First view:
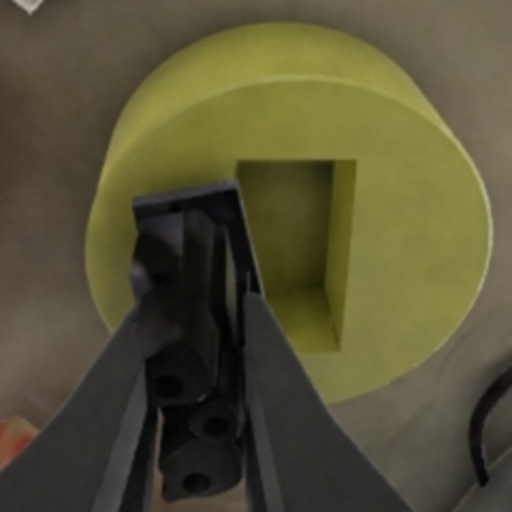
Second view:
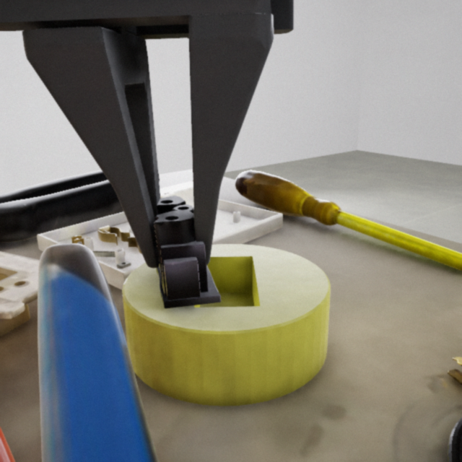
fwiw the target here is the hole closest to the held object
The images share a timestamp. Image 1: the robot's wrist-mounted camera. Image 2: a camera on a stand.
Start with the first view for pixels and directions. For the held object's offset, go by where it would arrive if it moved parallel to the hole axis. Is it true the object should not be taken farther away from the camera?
Yes

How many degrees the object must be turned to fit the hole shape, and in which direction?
11.9° clockwise

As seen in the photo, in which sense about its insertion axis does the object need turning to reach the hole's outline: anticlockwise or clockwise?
clockwise

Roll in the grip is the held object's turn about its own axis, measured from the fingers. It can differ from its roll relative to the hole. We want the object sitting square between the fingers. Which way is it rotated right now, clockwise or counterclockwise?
Right now it's rotated counterclockwise, by 11.6°.

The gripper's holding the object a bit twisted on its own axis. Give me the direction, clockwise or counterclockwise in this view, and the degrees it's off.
Counterclockwise, 11.6°

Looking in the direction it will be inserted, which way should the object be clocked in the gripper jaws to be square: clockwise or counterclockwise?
Clockwise

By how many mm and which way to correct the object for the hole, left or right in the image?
15.1 mm right

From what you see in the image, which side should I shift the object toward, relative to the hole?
The right
